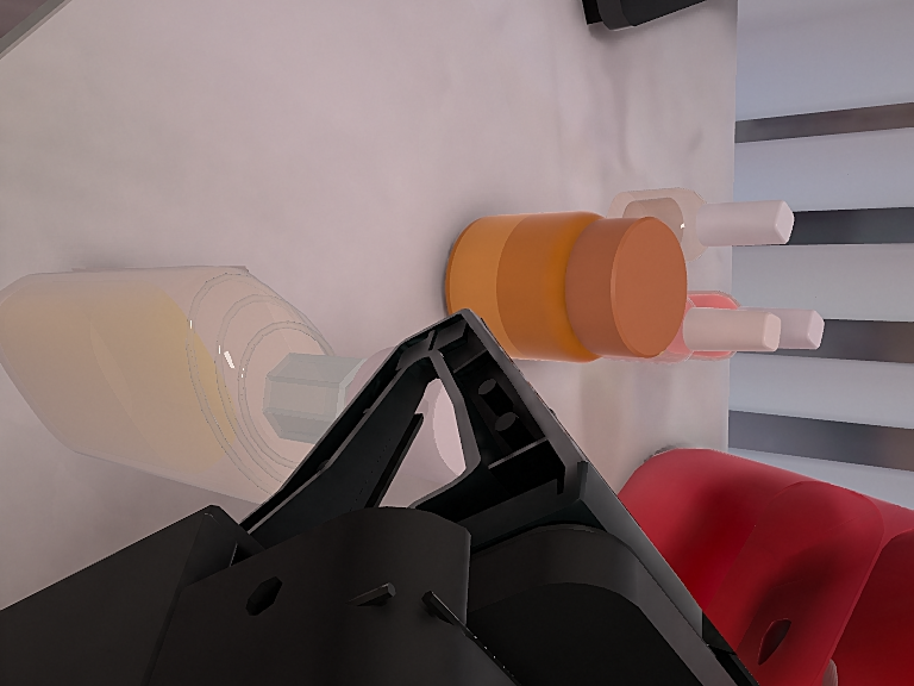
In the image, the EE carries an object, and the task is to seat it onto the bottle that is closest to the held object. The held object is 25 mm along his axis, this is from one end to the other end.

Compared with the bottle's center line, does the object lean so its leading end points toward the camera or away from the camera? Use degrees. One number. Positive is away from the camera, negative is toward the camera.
+10

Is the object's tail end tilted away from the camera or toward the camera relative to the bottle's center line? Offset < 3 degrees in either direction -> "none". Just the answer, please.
toward

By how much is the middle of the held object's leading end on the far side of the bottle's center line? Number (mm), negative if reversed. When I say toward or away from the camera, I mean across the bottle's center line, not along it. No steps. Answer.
+2.5

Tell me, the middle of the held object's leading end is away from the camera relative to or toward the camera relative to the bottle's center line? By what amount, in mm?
away, 2.5 mm

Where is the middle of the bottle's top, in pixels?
(371, 405)

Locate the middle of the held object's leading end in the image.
(399, 408)

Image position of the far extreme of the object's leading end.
(448, 414)

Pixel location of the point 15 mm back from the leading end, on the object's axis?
(452, 415)

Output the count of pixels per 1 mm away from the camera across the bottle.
4.3

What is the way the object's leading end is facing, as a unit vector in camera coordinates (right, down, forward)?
[-0.61, -0.02, 0.80]

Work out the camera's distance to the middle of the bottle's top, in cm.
17.1 cm

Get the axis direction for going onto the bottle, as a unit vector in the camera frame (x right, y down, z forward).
[-0.74, -0.04, 0.67]

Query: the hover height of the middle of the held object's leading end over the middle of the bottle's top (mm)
4.2 mm

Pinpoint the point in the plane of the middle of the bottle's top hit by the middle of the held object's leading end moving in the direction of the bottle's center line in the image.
(382, 406)

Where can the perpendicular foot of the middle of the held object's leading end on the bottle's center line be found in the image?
(388, 407)
